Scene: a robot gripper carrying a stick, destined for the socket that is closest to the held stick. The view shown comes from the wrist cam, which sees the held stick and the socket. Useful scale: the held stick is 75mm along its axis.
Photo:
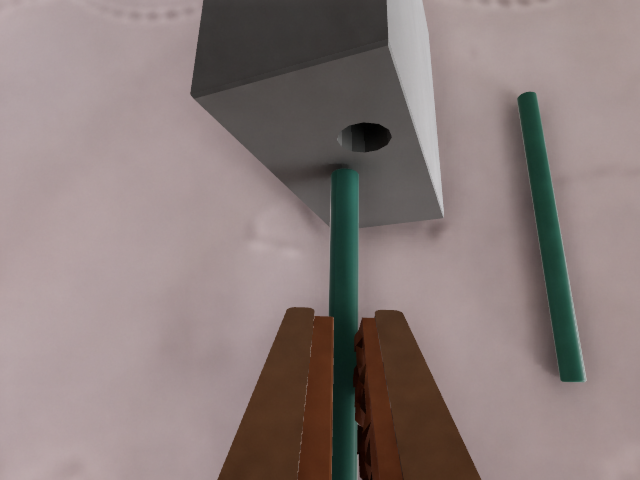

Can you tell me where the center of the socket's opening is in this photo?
x=364, y=138

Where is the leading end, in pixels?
x=344, y=172

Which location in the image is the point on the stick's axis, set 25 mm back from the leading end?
x=343, y=313

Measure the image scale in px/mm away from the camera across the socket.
3.5

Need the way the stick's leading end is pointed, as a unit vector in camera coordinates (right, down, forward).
[0.02, -0.98, 0.22]

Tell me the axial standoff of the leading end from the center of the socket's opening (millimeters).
1

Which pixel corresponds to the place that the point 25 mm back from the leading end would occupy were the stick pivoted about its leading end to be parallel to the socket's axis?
x=345, y=312

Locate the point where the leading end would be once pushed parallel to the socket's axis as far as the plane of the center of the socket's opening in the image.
x=344, y=167

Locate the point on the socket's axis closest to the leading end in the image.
x=364, y=144

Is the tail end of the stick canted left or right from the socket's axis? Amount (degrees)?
1° left

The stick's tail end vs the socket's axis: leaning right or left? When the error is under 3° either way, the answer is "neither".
neither

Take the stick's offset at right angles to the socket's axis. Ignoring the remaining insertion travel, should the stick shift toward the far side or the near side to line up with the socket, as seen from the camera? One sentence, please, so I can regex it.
It should shift toward the near side.

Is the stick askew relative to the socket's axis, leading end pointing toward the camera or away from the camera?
toward

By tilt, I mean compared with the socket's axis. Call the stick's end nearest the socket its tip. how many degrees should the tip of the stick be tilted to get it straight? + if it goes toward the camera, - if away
-6°
